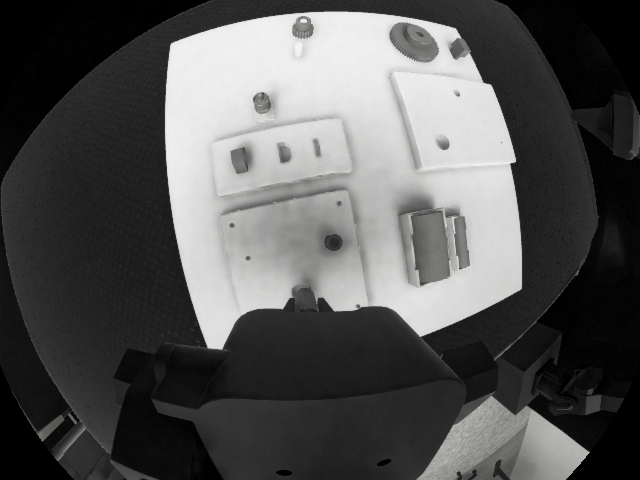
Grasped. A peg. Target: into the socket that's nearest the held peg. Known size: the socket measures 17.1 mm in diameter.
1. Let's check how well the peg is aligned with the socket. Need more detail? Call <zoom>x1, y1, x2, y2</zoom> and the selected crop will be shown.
<zoom>250, 250, 350, 350</zoom>
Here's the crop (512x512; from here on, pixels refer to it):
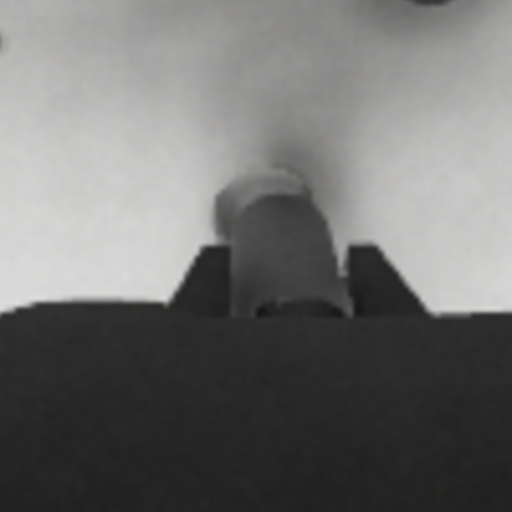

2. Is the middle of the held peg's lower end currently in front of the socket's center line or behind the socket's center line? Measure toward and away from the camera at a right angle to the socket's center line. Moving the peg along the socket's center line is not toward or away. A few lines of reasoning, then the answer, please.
Leading end at x=280, y=240, socket at x=265, y=218
Gap along the axis ≈ 3.3 mm
Pushed straight in, it lands at x=279, y=234
Its miss has a component of 17.6 px away from the viewer
Scale that way ≈ 5.83 px/mm
Offset = 17.6 / 5.83 = 3.0 mm
Final answer: behind

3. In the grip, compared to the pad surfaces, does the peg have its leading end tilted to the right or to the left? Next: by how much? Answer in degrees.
0°

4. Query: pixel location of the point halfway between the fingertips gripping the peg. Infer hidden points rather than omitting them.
x=277, y=271

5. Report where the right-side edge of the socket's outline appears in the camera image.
x=318, y=212

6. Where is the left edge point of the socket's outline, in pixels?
x=212, y=224

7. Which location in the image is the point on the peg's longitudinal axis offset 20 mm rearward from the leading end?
x=286, y=280

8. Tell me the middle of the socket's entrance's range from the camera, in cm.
19.9 cm

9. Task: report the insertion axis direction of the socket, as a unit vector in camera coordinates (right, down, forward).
[-0.10, -0.06, 0.99]

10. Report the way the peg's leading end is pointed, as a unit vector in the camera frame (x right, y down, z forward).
[-0.10, -0.06, 0.99]

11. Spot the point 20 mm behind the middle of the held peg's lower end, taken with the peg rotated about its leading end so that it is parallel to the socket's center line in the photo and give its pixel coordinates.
x=286, y=280

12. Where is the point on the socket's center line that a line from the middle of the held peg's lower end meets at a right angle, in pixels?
x=266, y=224
